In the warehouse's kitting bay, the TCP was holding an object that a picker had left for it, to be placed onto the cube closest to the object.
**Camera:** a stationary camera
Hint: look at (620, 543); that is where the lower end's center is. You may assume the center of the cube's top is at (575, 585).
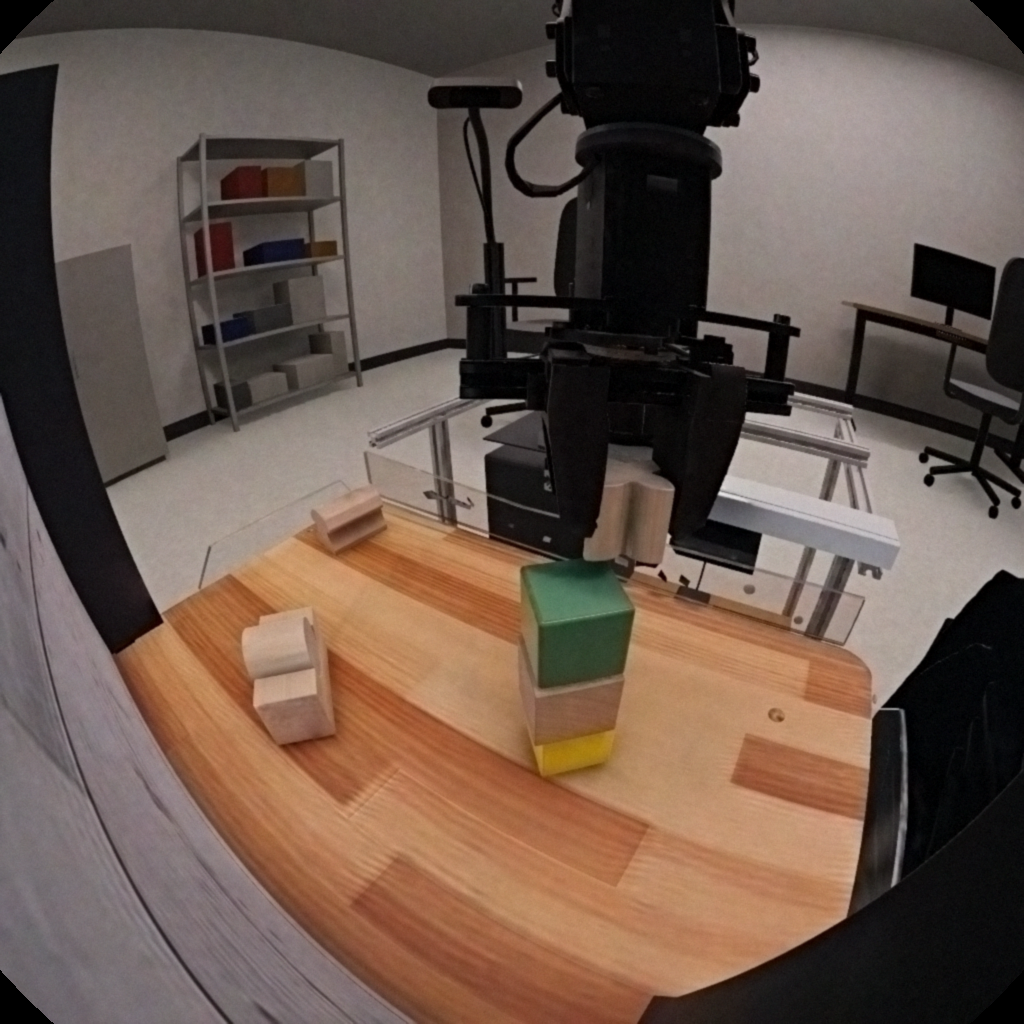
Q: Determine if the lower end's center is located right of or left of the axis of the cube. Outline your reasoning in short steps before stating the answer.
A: Lower end at (620, 543), cube at (575, 585)
Gap along the axis ≈ 6.6 mm
Pushed straight on, it lands at (619, 560)
Its miss has a component of 41.2 px right
Scale that way ≈ 3.19 px/mm
Offset = 41.2 / 3.19 = 12.9 mm
So: Right
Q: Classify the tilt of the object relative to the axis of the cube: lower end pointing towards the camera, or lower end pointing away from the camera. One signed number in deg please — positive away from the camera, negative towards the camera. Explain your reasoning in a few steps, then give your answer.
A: If it were straight, the object would be seen about 58° from end-on
It's seen about 61° from end-on
Its back end leans 61 - 58 = 3° away from the camera, so its lower end points towards the camera
So: -3
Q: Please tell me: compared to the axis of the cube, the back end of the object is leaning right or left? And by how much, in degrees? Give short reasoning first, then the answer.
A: Lower end at (620, 543)
20 mm back along its center line: (627, 485)
If it were straight, that would be at (626, 486)
The difference has a component of 1.6 px right
At about 3.33 px/mm, that's 1.6 / 3.33 = 0.5 mm
Its back end leans asin(0.5 / 20) = 1° that way, so its lower end points left
So: Right, 1°
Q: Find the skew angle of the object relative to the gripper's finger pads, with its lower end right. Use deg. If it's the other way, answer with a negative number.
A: 1
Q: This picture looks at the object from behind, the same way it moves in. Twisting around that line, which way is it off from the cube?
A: Clockwise.
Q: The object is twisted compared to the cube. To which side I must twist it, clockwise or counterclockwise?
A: Counterclockwise
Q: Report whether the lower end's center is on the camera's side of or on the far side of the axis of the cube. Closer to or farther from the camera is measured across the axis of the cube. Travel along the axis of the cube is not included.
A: Far side
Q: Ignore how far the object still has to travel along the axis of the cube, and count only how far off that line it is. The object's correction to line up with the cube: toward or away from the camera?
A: Toward
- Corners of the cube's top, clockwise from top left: (519, 564), (604, 553), (637, 608), (539, 625)
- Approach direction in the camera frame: [0.03, 0.88, 0.48]
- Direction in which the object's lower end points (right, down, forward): [0.00, 0.90, 0.44]
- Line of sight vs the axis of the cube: 52°
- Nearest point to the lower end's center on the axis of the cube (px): (576, 567)
